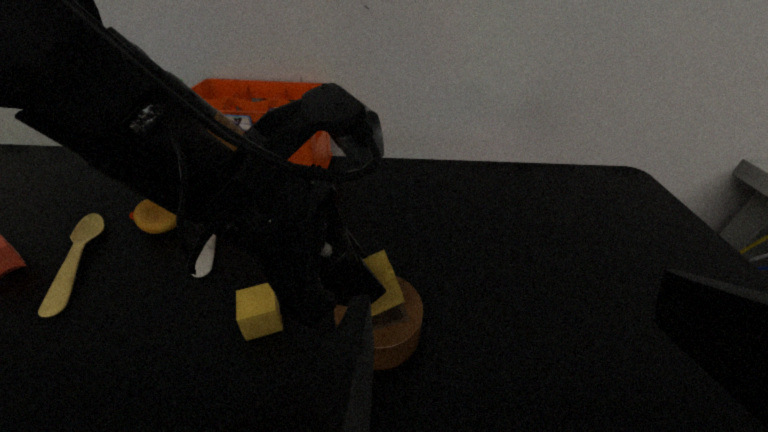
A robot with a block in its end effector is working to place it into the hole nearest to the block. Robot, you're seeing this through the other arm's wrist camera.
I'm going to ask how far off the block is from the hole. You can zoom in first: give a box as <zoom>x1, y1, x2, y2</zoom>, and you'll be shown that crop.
<zoom>350, 260, 450, 360</zoom>
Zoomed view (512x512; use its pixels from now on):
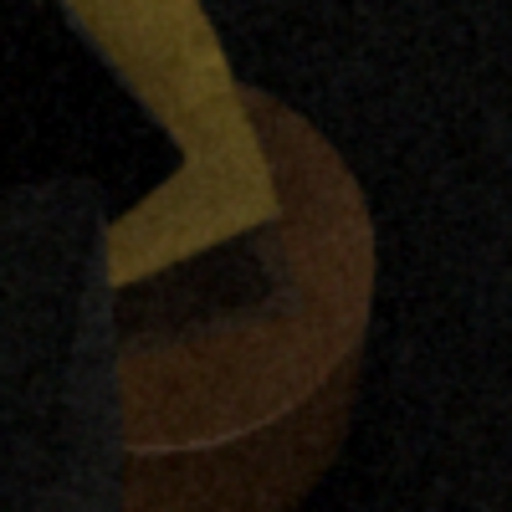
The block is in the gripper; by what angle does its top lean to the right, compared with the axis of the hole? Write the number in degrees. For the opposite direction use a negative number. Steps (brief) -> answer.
Leading end at (154, 183)
10 mm back along its center line: (140, 147)
If it were straight, that would be at (155, 146)
The difference has a component of 14.8 px to the left
At about 6.0 px/mm, that's 14.8 / 6.0 = 2.5 mm
Its top leans asin(2.5 / 10) = 14° that way, so its leading end points to the right
So: -14
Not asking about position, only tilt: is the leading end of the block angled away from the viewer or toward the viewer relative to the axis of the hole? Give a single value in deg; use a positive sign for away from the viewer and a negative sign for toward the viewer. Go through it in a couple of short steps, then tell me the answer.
Leading end at (154, 183)
10 mm back along its center line: (140, 147)
If it were straight, that would be at (155, 146)
The difference has a component of 0.1 px away from the viewer
At about 4.8 px/mm, that's 0.1 / 4.8 = 0.0 mm
Its top leans asin(0.0 / 10) = 0° that way
So: 0
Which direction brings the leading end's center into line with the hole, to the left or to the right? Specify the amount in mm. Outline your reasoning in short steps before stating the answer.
Leading end at (154, 183), hole at (147, 236)
Gap along the axis ≈ 17.5 mm
Pushed straight in, it lands at (153, 245)
Its miss has a component of 7.0 px to the right
Scale that way ≈ 5.64 px/mm
Offset = 7.0 / 5.64 = 1.2 mm
So: Left, 1.2 mm
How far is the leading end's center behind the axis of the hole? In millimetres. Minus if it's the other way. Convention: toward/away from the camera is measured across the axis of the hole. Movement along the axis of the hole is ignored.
-1.9
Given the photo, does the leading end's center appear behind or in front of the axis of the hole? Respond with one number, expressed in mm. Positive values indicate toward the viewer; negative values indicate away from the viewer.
1.9
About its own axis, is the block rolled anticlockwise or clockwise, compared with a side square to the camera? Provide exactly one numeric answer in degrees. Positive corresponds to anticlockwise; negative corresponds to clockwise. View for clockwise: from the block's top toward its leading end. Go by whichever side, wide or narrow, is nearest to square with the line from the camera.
2
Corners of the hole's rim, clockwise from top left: (20, 181), (213, 134), (281, 295), (71, 351)
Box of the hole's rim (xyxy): [20, 134, 281, 351]
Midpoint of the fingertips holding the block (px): (93, 104)
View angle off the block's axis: 40°
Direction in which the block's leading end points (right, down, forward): [0.23, 0.76, 0.61]
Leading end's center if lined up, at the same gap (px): (147, 174)
